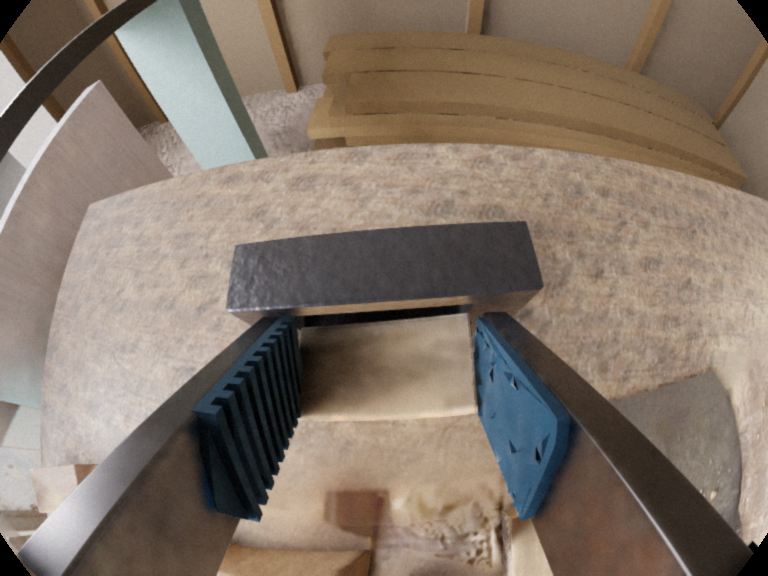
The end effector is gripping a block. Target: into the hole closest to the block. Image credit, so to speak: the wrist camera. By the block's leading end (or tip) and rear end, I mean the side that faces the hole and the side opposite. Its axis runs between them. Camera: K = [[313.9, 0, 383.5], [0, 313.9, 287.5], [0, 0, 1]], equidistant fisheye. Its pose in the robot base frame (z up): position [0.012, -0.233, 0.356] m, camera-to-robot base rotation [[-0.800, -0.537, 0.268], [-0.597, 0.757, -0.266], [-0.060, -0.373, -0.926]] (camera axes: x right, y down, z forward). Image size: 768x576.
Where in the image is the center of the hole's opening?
[379, 321]

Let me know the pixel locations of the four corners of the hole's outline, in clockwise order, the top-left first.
[283, 316], [473, 303], [462, 323], [304, 333]

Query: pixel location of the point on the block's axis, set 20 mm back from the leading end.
[389, 402]

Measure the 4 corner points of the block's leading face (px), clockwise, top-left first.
[300, 326], [469, 310], [466, 326], [321, 339]

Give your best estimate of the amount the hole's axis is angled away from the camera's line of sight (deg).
74°

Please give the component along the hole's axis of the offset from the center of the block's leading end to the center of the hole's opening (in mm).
1.1 mm

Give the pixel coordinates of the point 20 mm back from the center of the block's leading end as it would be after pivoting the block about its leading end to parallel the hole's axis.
[390, 402]

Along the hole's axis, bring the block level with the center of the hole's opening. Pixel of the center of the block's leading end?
[386, 323]

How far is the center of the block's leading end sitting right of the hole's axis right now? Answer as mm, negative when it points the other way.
1.7

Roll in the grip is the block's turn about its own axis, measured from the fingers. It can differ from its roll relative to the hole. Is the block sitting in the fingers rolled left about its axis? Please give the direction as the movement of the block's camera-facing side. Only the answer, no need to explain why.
yes

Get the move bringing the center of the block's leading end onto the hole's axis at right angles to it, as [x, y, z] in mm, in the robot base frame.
[1.2, 1.0, 2.8]

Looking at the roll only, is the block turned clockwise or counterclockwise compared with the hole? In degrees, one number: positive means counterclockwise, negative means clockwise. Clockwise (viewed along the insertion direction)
7

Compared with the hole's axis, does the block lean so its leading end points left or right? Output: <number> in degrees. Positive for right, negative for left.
1

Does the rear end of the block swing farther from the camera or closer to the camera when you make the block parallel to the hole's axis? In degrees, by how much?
farther, 1°

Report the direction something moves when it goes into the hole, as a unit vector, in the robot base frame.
[0.64, -0.77, 0.00]

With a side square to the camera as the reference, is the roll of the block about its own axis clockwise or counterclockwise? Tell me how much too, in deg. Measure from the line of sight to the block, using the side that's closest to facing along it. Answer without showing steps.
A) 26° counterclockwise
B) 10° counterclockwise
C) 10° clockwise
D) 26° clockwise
B

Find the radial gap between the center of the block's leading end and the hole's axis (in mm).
3.2 mm
